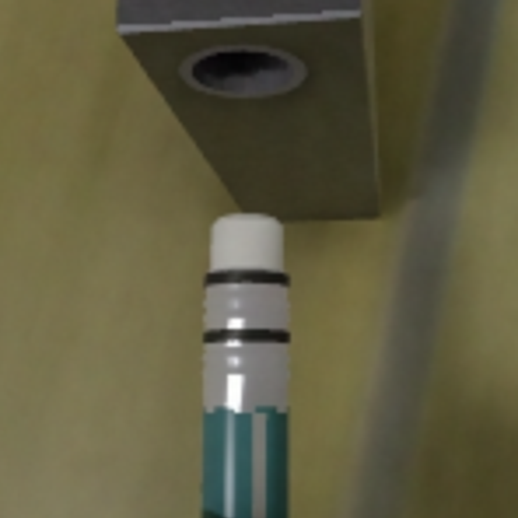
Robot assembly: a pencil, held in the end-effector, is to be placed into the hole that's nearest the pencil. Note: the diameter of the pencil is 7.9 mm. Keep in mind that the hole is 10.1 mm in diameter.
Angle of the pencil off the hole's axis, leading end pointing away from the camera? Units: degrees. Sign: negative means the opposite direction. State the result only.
-2.8
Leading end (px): (247, 220)
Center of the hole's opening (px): (243, 73)
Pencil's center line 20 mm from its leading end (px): (245, 441)
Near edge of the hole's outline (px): (243, 50)
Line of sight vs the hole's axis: 65.9°
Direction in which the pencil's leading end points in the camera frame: [0.00, -0.97, 0.23]
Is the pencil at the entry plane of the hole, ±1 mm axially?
No
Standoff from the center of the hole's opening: 15 mm
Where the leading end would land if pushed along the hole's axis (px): (248, 73)
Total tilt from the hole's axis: 2.8°
